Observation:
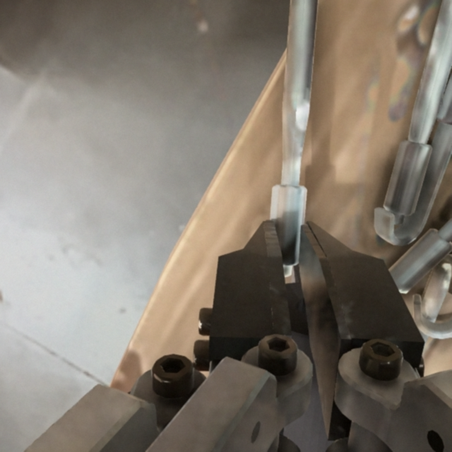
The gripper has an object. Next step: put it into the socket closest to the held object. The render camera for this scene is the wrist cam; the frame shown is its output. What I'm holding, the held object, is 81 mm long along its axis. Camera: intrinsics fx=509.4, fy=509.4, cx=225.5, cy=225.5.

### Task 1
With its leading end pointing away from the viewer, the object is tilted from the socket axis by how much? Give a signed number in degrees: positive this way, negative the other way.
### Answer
-8.8
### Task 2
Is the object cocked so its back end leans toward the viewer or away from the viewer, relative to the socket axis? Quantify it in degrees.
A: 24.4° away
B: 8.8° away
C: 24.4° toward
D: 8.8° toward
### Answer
B
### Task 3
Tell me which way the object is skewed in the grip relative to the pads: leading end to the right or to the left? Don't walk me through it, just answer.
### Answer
left
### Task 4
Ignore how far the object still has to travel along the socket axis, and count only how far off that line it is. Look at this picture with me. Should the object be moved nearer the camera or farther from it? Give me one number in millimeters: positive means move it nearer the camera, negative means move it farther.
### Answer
+3.7 mm
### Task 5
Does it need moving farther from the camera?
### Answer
No.
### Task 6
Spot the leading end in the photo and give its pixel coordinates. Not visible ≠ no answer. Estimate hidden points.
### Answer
(282, 275)
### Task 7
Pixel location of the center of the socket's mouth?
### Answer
(317, 307)
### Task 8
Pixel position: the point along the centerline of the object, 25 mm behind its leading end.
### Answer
(290, 179)
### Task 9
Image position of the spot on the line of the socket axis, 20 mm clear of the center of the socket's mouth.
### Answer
(326, 232)
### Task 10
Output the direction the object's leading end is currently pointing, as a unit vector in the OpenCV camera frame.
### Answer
[-0.06, 0.99, 0.15]
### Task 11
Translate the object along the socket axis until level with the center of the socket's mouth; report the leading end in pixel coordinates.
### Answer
(280, 296)
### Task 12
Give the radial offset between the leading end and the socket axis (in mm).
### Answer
10.3
